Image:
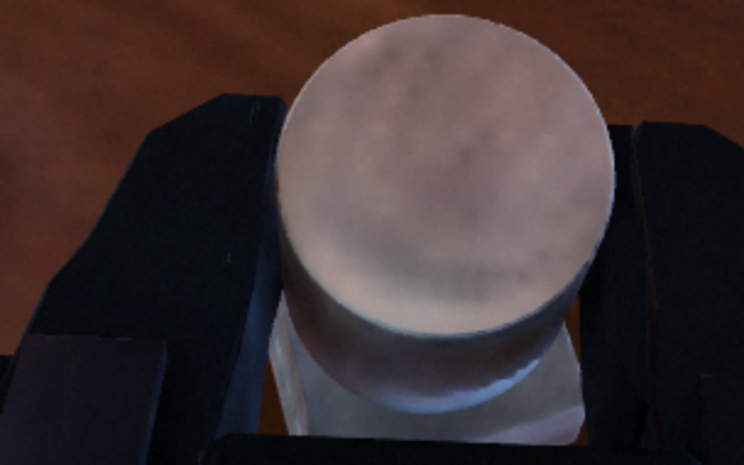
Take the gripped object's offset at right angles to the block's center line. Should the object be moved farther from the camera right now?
Yes

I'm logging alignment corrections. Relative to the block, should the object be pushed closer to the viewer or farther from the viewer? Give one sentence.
It should be pushed farther from the viewer.

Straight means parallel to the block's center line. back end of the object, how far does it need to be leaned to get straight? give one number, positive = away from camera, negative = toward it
+5°

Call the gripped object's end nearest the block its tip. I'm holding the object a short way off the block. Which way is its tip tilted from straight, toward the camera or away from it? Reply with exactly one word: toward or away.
away
